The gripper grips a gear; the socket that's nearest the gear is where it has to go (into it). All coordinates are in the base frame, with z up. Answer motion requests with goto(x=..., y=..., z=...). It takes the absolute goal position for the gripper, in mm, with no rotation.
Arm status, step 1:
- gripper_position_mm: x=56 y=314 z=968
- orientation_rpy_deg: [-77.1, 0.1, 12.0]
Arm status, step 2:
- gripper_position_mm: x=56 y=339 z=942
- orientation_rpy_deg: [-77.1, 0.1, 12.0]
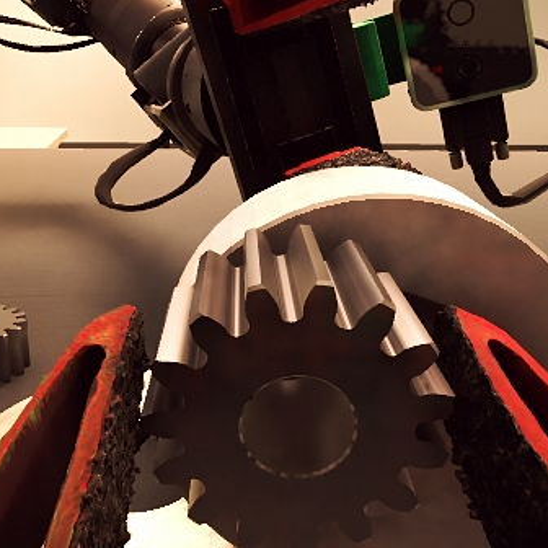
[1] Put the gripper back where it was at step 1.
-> goto(x=56, y=314, z=968)
